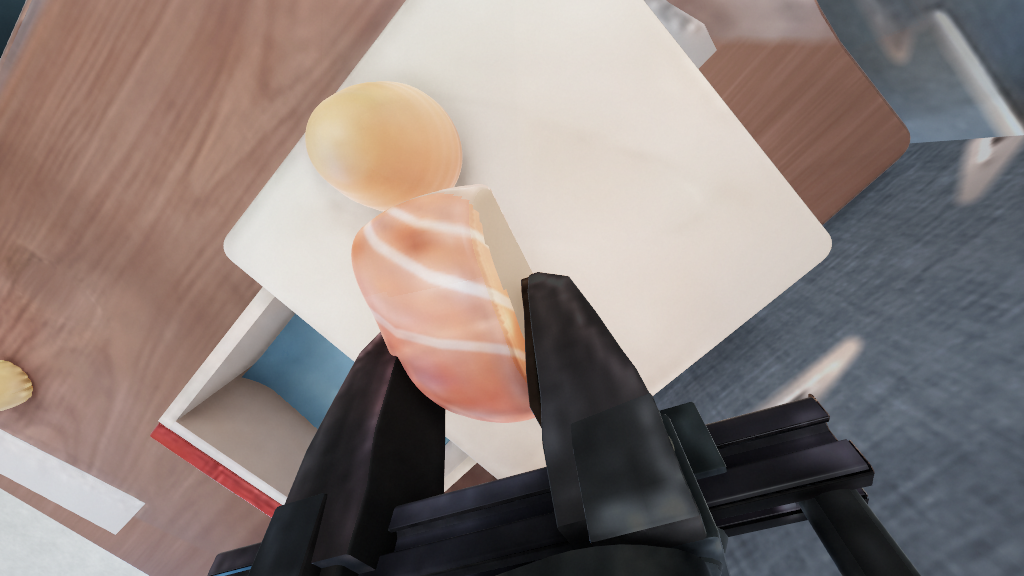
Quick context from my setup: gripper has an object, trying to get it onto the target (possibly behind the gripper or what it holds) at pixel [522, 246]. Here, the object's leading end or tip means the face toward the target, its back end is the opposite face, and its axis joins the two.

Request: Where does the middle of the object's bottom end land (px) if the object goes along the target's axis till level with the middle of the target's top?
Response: (489, 257)
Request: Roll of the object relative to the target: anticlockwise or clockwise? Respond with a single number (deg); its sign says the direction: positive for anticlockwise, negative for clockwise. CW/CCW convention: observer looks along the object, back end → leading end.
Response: -23.7
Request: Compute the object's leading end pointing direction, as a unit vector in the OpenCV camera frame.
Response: [0.17, -0.64, 0.75]
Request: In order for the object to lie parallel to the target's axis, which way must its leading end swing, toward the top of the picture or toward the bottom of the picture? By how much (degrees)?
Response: 24.1° down
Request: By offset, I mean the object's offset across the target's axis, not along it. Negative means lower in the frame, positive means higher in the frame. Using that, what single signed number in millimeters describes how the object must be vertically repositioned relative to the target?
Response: +3.4 mm
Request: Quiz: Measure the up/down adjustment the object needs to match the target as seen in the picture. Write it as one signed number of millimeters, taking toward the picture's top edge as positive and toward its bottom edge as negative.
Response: +3.4 mm
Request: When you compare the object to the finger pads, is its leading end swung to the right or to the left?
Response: right
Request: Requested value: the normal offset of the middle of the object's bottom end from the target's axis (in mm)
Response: 11.2
